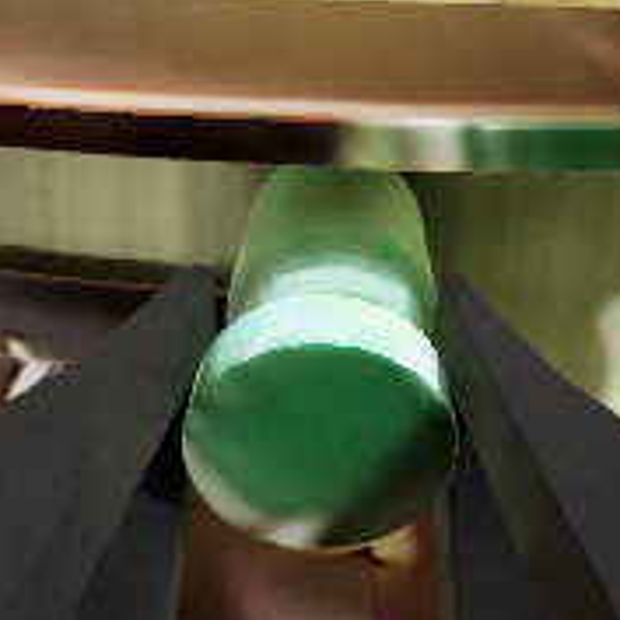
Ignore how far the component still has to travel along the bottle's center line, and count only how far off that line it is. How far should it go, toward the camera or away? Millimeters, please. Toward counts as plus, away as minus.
-2.1 mm

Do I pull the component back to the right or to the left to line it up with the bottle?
right

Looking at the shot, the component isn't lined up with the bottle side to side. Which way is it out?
Left
